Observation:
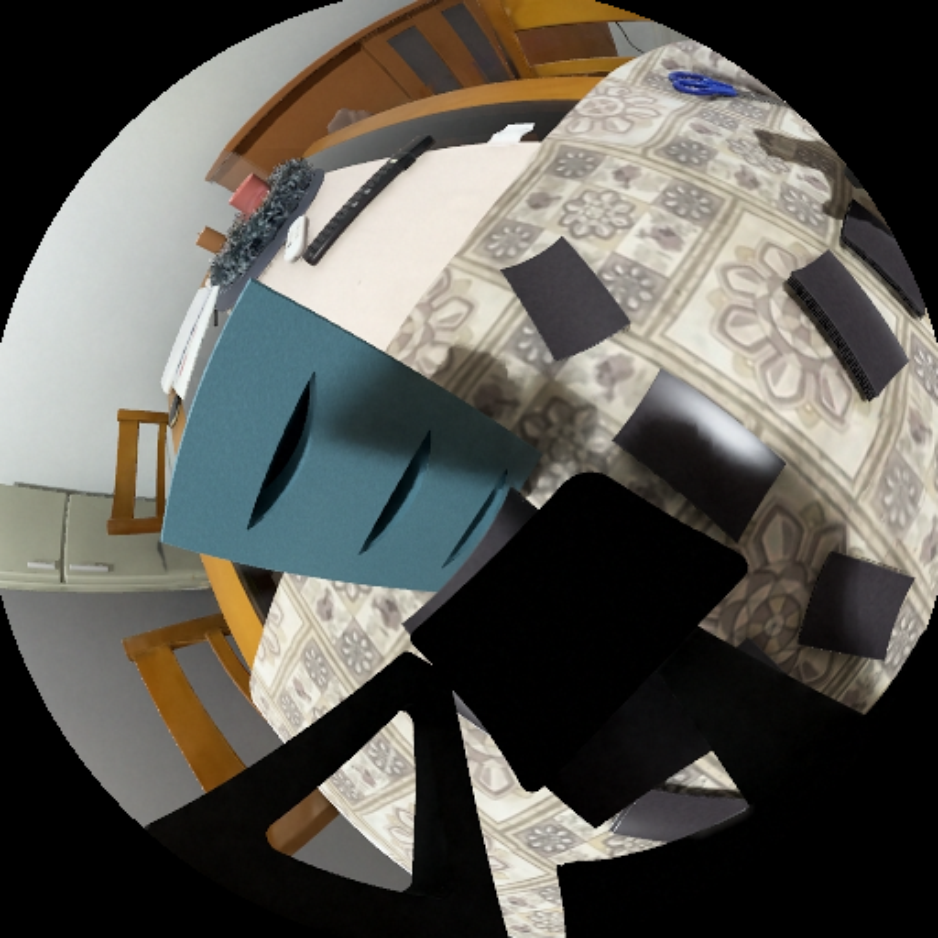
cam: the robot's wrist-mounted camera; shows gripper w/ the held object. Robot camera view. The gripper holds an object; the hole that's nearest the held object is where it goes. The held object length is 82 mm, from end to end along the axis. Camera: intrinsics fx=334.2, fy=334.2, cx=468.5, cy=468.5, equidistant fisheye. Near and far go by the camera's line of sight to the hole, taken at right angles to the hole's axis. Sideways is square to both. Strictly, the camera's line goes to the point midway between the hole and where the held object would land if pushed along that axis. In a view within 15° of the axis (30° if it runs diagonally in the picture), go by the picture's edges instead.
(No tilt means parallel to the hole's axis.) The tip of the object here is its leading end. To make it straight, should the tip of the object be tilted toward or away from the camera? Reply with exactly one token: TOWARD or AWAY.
AWAY
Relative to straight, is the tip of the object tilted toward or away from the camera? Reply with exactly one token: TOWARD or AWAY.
TOWARD
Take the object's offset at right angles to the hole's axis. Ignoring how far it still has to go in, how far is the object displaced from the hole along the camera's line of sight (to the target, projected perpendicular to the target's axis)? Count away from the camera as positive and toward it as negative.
-4 mm
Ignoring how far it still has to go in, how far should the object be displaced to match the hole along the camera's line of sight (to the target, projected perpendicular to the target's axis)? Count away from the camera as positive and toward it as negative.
+4 mm
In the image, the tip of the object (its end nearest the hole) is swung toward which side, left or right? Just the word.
left
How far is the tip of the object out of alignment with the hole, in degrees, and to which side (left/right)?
2.8 degrees, left
